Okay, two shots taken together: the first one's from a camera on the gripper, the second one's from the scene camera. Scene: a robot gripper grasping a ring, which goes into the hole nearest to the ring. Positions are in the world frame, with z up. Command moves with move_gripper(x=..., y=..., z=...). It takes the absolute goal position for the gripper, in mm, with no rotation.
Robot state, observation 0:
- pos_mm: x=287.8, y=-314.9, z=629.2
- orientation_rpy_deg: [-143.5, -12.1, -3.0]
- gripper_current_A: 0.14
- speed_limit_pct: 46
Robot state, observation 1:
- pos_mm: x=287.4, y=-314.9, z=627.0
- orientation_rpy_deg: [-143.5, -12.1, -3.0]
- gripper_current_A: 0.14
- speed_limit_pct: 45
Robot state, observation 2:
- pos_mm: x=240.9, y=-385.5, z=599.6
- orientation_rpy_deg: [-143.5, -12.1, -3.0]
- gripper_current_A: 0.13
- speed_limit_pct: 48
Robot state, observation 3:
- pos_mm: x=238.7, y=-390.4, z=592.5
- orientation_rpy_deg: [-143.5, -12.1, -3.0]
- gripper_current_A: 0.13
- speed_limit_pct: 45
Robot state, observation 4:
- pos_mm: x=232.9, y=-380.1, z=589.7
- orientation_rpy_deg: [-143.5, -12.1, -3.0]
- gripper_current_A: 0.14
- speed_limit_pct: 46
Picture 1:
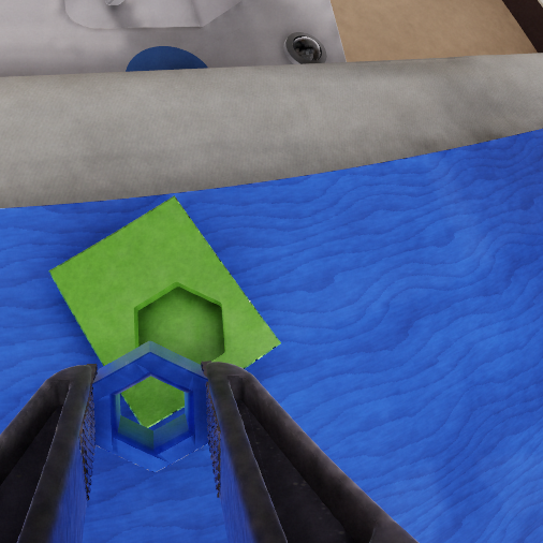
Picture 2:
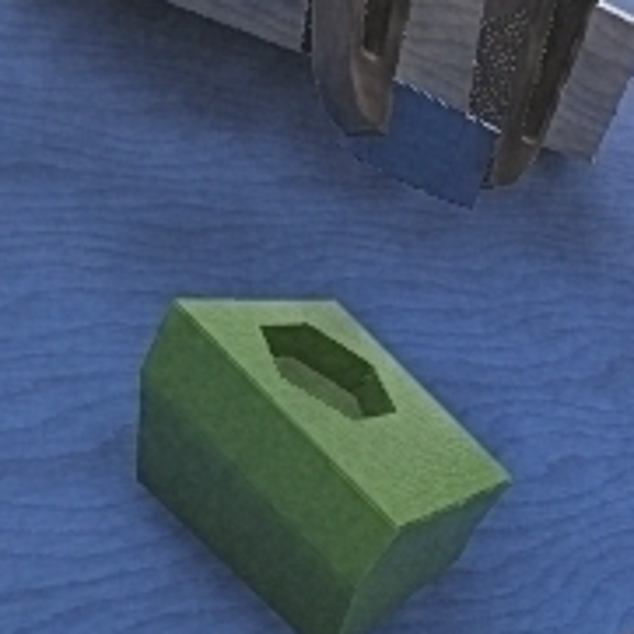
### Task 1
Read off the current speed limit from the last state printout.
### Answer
46%
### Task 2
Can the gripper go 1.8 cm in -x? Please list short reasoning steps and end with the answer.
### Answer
Now at x=232.9, y=-380.1, z=589.7
Move by x=-18.0, y=0.0, z=0.0
x: 232.9 - 18.0 = 214.9
y: -380.1 + 0.0 = -380.1
z: 589.7 + 0.0 = 589.7
=> move_gripper(x=214.9, y=-380.1, z=589.7)
